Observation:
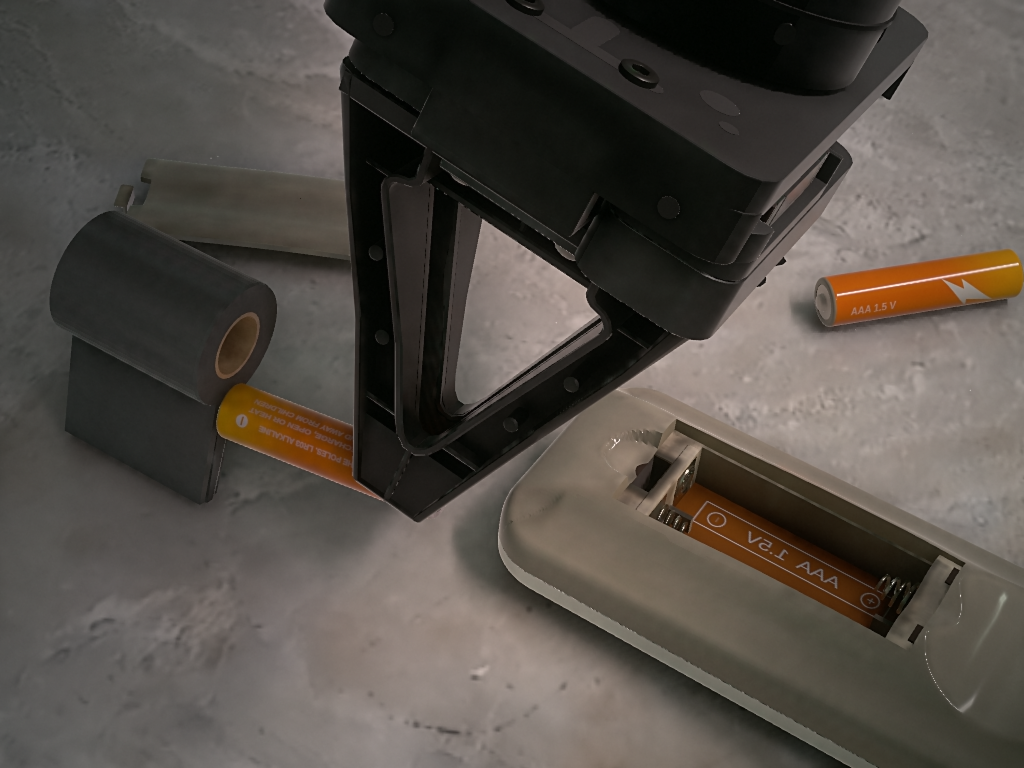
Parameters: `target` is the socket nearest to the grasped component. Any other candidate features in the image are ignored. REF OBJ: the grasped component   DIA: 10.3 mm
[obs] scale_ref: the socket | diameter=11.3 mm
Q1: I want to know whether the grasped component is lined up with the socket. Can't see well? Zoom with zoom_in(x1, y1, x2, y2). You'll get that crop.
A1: zoom_in(110, 240, 410, 540)
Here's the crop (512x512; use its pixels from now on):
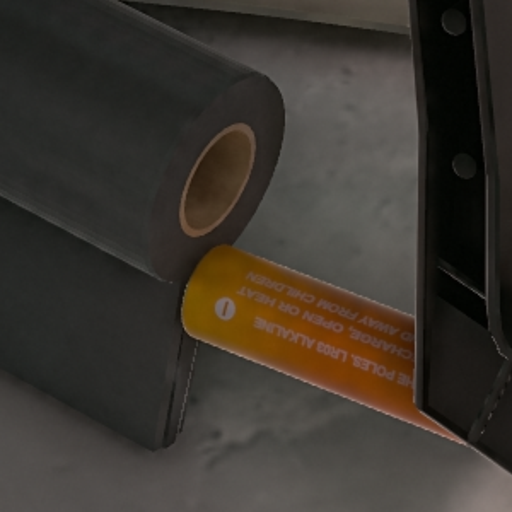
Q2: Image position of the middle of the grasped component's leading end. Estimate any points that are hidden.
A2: (204, 288)
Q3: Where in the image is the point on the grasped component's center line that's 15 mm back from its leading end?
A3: (327, 336)
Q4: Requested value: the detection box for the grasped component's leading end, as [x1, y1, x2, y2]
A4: [176, 241, 231, 335]
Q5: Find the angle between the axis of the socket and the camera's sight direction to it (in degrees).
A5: 64
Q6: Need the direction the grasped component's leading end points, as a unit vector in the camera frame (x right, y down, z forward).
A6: [-0.89, -0.32, 0.33]
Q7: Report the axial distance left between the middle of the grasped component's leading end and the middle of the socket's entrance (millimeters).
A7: 1.0
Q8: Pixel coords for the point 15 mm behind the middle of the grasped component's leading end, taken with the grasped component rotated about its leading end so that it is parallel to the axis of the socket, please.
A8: (321, 350)
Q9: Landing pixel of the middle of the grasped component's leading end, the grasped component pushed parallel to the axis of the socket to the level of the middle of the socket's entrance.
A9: (196, 284)
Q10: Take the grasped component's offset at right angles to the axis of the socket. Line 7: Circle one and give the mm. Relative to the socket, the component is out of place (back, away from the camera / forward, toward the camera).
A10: Back, away from the camera, 7.0 mm
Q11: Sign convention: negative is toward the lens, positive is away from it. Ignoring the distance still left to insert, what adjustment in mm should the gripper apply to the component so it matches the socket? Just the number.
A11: -7.0
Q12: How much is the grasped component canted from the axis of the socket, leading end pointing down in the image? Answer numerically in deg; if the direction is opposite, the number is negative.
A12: 6
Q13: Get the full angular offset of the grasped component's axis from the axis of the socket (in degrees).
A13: 6
